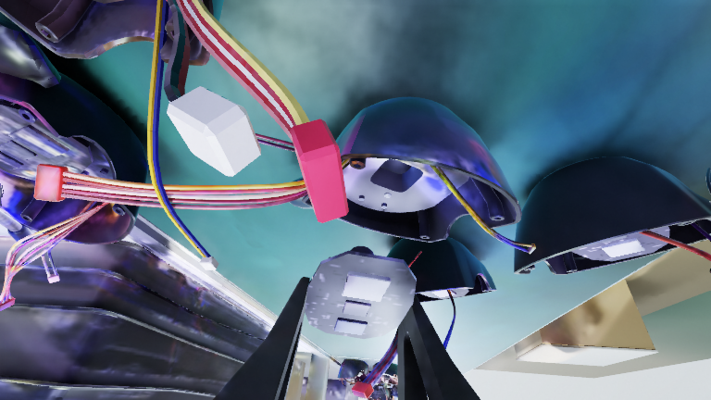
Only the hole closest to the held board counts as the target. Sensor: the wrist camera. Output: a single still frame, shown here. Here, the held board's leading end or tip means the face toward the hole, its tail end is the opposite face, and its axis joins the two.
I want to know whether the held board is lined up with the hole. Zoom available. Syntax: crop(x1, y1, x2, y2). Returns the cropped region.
crop(250, 100, 480, 330)
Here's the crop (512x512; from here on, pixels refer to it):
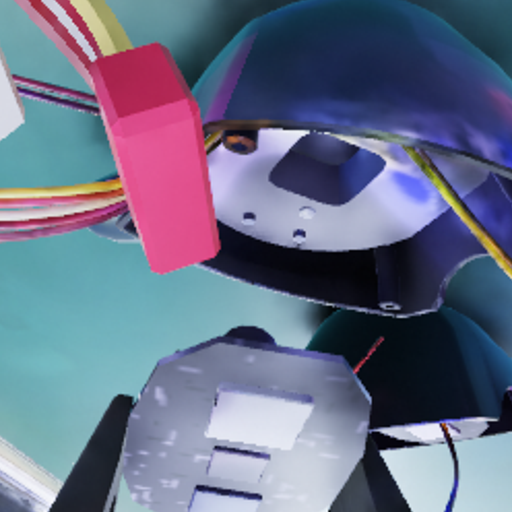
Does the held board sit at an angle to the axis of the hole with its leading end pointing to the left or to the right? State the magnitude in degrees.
1.1° left
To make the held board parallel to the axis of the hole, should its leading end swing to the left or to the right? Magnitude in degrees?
1.1° right
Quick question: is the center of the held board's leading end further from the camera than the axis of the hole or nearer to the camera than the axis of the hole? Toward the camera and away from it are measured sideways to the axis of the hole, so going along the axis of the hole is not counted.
Further
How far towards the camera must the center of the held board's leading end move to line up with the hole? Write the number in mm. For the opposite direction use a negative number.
11
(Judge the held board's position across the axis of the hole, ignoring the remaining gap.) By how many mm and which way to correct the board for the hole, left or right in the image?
15 mm right
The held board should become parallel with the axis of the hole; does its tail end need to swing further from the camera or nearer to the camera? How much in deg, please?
12.0° further
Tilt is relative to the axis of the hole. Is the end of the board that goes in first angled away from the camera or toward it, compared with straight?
away
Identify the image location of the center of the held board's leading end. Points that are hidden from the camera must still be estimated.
(248,340)
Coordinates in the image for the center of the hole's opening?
(326,171)
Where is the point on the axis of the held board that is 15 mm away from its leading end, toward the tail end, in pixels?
(243,405)
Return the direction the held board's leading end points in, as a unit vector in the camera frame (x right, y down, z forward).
[0.07, -0.69, 0.72]
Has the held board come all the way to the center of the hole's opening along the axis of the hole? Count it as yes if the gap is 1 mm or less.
No
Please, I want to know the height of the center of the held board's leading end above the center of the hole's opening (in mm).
36
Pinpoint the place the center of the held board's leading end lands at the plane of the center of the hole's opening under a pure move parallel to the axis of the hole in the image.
(259,199)
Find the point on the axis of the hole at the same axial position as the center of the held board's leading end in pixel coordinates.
(325,319)
